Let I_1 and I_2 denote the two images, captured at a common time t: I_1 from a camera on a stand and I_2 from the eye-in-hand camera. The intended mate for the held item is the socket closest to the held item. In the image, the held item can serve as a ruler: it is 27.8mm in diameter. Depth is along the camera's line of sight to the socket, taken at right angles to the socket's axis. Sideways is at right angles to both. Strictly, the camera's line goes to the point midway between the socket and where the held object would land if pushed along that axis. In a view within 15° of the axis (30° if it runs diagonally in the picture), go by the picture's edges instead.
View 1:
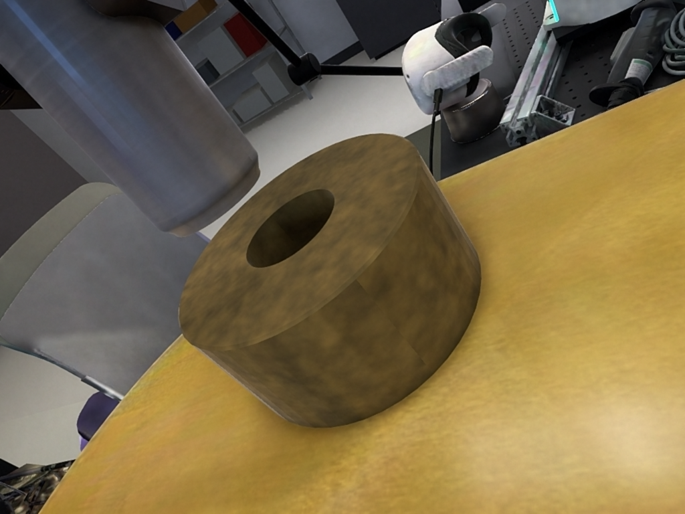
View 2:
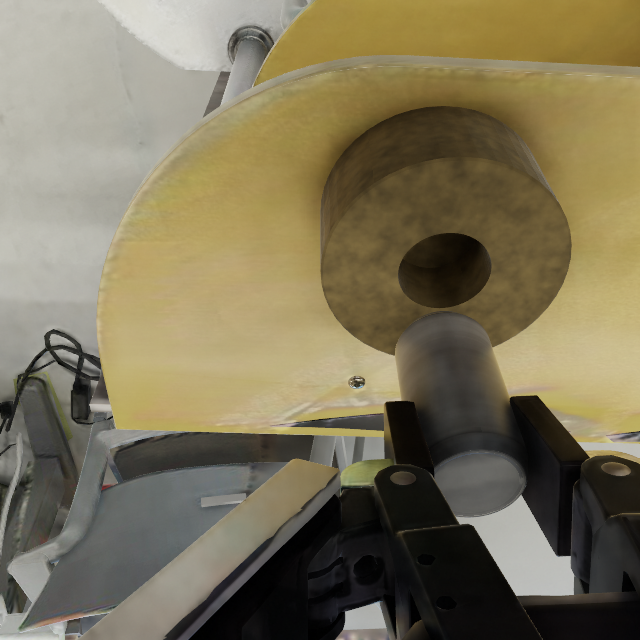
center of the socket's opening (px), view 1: (289, 226)
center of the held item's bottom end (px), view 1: (218, 202)
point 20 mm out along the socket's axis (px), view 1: (240, 169)
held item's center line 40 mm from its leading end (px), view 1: (82, 40)
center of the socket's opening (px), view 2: (444, 272)
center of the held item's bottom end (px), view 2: (440, 343)
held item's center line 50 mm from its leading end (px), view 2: (471, 472)
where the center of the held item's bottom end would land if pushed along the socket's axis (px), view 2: (431, 301)
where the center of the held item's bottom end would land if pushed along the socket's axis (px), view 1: (272, 259)

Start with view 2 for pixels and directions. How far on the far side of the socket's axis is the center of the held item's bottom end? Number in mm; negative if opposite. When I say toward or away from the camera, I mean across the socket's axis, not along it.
+10.5

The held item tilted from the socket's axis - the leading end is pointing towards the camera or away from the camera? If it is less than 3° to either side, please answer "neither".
away

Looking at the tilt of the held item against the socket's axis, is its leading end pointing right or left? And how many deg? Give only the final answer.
left, 1°

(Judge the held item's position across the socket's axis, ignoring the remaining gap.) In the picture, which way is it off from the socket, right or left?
left

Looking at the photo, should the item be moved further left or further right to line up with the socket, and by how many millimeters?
Further right, 5.9 mm
